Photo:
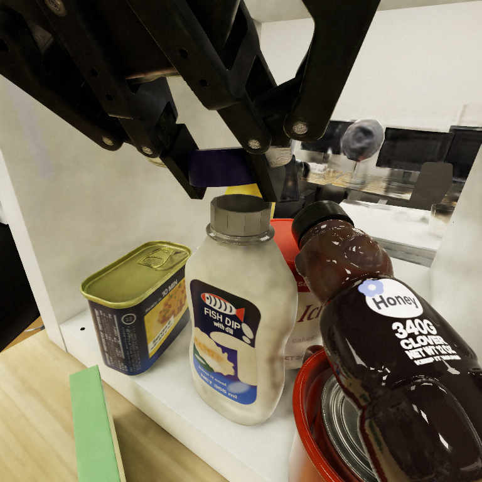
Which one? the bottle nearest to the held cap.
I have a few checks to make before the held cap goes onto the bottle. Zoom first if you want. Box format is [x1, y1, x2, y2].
[140, 80, 300, 240]
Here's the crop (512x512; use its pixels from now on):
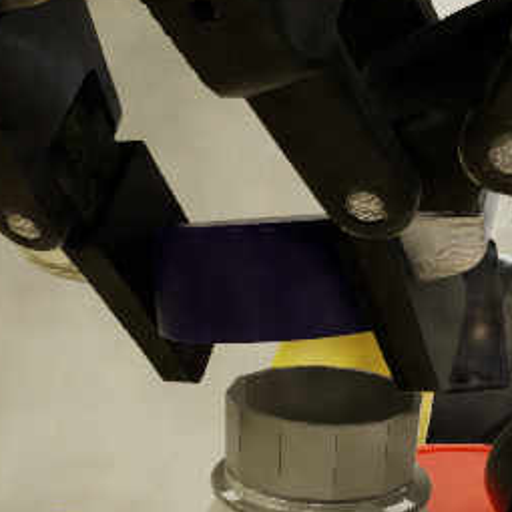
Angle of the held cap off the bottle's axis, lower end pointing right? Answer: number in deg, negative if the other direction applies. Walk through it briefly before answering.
Lower end at (284, 326)
10 mm back along its center line: (280, 263)
If it were straight, that would be at (286, 264)
The difference has a component of 6.2 px left
At about 6.19 px/mm, that's 6.2 / 6.19 = 1.0 mm
Its top leans asin(1.0 / 10) = 6° that way, so its lower end points right
Answer: +6
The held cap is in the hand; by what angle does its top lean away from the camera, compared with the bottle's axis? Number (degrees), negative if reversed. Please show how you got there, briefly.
Lower end at (284, 326)
10 mm back along its center line: (280, 263)
If it were straight, that would be at (286, 264)
The difference has a component of 1.1 px farther from the camera
At about 1.12 px/mm, that's 1.1 / 1.12 = 1.0 mm
Its top leans asin(1.0 / 10) = 6° that way, so its lower end points closer to the camera
Answer: +6
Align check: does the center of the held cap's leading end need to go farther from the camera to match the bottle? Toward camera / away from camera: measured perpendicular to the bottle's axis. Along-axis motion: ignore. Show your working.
Lower end at (284, 326), bottle at (325, 392)
Gap along the axis ≈ 12.9 mm
Pushed straight on, it lands at (281, 400)
Its miss has a component of 9.6 px closer to the camera
Scale that way ≈ 1.79 px/mm
Offset = 9.6 / 1.79 = 5.4 mm
Answer: Yes
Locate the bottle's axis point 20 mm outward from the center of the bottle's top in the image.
(332, 278)
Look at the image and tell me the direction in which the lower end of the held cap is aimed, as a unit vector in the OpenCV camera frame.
[0.05, 0.94, 0.34]
